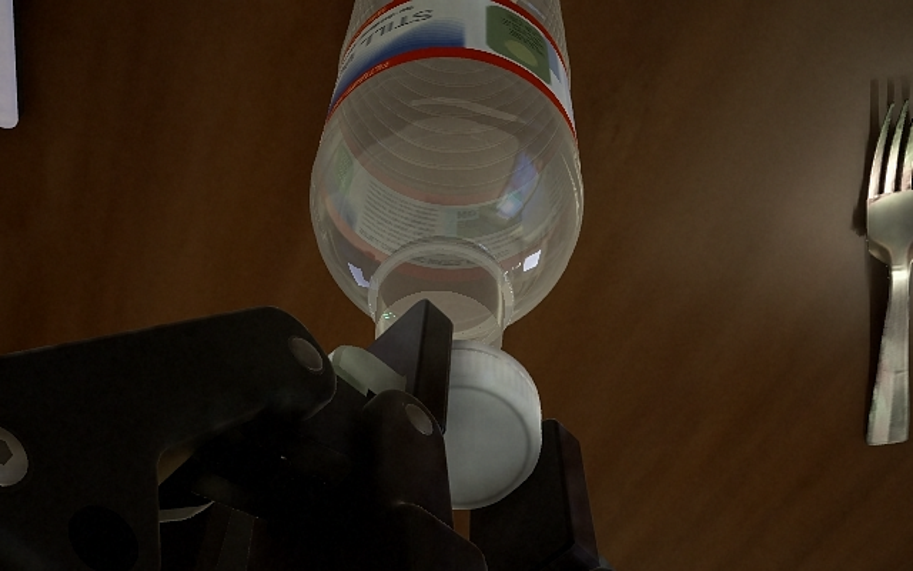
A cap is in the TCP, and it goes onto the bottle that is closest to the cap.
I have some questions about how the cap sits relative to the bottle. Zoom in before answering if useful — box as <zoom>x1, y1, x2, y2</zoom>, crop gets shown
<zoom>250, 260, 550, 560</zoom>
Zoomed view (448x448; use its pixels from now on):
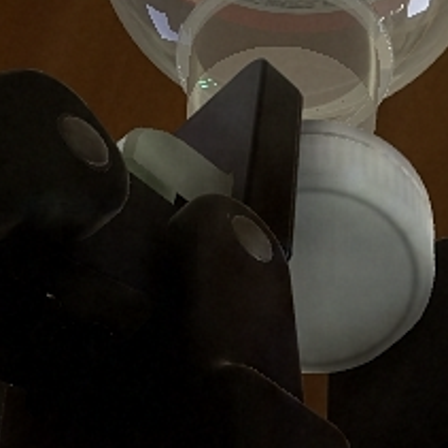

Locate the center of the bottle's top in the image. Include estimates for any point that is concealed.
[281, 119]

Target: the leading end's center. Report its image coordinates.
[313, 224]

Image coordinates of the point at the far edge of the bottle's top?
[278, 187]

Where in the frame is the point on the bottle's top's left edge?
[185, 115]

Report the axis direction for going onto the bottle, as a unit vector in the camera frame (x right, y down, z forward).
[0.03, -0.63, 0.78]

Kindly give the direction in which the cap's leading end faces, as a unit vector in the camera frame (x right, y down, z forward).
[0.02, -0.41, 0.91]

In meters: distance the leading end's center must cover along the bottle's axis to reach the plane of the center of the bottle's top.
0.0168 m

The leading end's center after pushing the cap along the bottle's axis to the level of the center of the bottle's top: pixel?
[316, 129]

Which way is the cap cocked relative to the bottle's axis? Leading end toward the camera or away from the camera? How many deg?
Away, 15°

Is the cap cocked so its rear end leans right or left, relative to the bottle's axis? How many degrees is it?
0°

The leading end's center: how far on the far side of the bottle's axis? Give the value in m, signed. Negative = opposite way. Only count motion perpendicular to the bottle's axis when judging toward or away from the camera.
0.0015

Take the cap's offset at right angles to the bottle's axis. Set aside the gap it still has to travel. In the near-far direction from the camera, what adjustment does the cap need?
Move it nearer the camera.
